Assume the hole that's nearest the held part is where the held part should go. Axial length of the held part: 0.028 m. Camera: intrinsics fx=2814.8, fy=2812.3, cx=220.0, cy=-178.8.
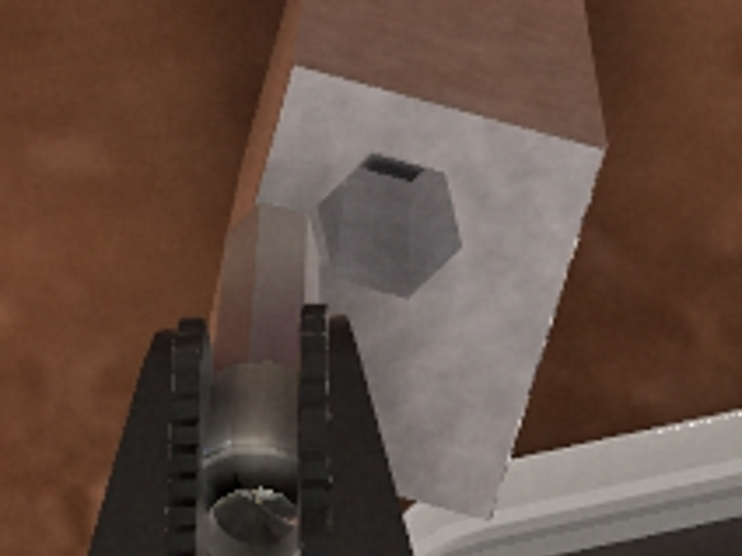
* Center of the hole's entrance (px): (389, 226)
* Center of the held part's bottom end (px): (273, 245)
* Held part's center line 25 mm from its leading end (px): (258, 494)
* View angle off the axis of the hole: 21.2°
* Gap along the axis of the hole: 6.7 mm
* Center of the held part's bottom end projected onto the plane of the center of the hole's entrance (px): (280, 195)
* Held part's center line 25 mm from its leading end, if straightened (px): (235, 484)
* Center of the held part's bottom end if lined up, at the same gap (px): (387, 277)
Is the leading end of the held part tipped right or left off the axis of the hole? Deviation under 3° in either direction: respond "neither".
neither
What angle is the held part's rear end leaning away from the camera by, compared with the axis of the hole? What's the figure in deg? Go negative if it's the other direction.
0.7
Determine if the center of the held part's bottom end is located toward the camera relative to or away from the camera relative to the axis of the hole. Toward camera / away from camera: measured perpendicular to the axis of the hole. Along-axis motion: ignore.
Toward
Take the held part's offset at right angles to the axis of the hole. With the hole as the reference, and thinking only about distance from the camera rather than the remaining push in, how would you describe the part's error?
Closer to the camera than the target
